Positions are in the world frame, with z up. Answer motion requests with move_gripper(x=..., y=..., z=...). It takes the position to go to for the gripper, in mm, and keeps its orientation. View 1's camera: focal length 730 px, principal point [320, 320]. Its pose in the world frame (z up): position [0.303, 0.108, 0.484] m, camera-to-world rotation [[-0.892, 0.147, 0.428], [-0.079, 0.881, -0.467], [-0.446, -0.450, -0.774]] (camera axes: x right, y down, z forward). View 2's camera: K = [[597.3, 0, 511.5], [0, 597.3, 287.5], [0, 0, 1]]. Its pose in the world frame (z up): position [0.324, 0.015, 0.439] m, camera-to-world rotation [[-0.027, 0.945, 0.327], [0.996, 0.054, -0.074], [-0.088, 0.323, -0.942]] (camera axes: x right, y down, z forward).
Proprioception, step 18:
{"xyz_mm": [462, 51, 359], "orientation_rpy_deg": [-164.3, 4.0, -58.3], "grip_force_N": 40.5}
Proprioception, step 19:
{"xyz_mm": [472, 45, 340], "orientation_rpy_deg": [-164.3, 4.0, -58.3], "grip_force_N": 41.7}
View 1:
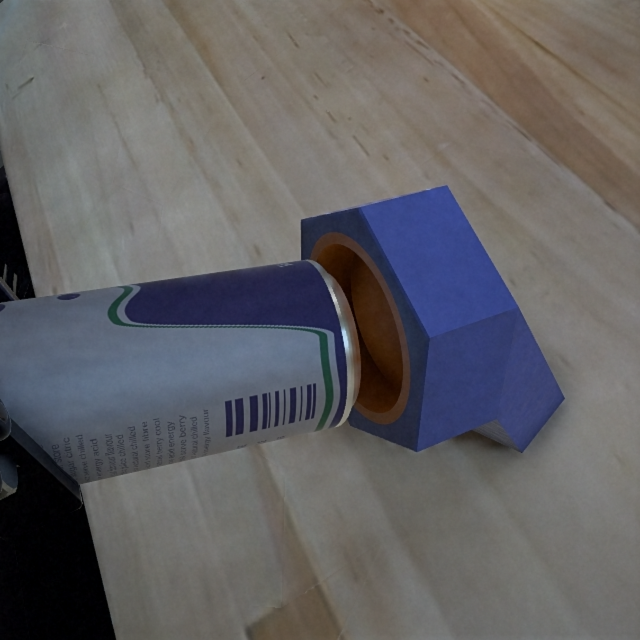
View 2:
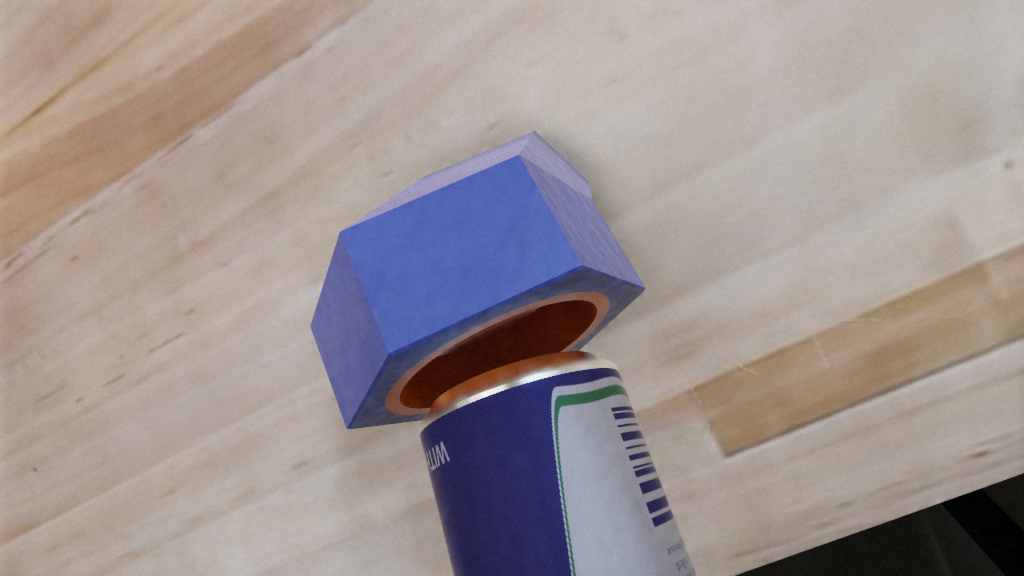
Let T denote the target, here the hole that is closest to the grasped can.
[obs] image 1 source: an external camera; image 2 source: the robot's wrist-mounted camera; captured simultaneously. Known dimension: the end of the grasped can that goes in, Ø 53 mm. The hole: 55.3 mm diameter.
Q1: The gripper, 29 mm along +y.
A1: move_gripper(x=472, y=74, z=340)

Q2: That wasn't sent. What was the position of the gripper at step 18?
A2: [462, 51, 359]

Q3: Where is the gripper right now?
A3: [472, 45, 340]

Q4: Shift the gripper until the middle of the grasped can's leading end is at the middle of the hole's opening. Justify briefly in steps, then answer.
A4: Now at [472, 45, 340]
Move by [-7, -3, -1]
x: 472 - 7 = 465
y: 45 - 3 = 42
z: 340 - 1 = 339
So: move_gripper(x=465, y=42, z=339)

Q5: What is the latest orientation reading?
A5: [-164.3, 4.0, -58.3]
